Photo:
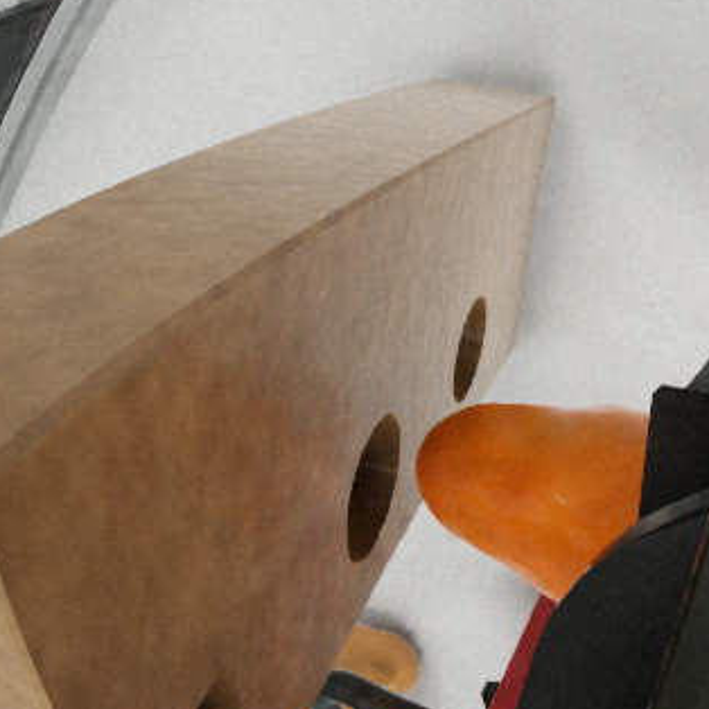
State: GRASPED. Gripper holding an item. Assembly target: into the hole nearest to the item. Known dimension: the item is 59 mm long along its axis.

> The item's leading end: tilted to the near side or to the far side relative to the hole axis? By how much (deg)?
far side, 9°
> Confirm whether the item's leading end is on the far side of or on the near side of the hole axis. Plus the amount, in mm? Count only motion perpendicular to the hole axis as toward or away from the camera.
near side, 5 mm
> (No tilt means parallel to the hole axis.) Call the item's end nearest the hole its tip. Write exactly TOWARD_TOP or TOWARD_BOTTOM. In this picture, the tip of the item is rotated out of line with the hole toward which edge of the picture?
TOWARD_TOP
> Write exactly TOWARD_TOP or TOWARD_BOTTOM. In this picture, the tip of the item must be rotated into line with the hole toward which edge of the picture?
TOWARD_BOTTOM
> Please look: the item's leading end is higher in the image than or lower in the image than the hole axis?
higher
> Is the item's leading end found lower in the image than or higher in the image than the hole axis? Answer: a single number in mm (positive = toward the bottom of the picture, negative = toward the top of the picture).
-6
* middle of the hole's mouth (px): (374, 488)
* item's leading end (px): (421, 452)
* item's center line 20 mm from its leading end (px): (579, 504)
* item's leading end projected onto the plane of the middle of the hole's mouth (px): (372, 440)
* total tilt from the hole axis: 10°
